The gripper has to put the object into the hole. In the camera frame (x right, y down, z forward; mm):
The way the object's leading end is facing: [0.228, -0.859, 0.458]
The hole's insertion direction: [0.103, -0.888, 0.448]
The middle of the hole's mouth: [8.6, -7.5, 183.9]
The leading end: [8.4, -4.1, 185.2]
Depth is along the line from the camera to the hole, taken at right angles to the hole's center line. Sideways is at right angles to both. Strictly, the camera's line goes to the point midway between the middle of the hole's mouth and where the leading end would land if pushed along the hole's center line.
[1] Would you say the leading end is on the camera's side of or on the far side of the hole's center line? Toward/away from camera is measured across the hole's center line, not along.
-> Far side

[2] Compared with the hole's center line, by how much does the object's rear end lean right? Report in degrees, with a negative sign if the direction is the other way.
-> -7.3

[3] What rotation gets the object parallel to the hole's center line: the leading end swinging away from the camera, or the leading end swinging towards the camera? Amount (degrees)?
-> 1.3° towards
